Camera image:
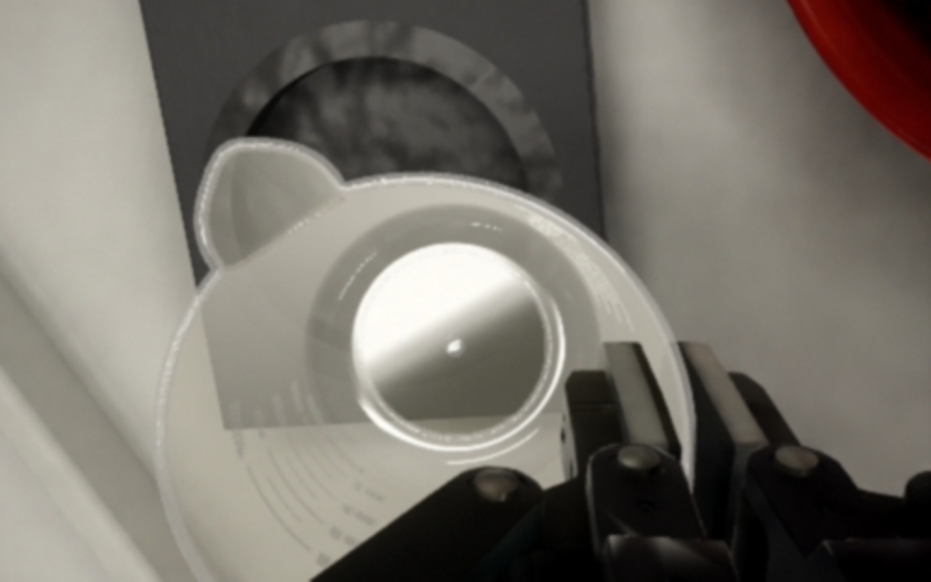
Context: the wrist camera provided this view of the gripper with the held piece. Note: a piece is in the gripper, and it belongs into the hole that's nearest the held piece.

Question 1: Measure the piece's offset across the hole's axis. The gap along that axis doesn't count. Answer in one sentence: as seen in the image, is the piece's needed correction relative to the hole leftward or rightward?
Its needed correction is leftward.
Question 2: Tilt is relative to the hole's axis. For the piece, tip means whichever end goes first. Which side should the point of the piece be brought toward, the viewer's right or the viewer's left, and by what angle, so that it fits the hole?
The viewer's right, 5°
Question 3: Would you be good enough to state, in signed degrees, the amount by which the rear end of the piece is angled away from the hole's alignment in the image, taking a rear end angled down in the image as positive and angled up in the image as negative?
-10°
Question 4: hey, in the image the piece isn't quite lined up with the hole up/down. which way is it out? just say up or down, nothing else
down
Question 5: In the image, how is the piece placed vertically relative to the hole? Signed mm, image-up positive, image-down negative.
-29.8 mm
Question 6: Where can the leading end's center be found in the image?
(454, 345)
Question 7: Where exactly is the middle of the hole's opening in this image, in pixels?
(377, 213)
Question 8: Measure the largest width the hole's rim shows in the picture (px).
308
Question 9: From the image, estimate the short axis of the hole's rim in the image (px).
290
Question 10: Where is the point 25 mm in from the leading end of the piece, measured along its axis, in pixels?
(447, 366)
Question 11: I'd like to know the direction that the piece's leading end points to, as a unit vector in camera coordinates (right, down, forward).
[0.06, -0.11, 0.99]
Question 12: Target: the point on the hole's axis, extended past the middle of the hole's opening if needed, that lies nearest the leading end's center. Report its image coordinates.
(370, 219)
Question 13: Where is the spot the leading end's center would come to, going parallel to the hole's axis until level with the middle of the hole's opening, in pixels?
(459, 335)
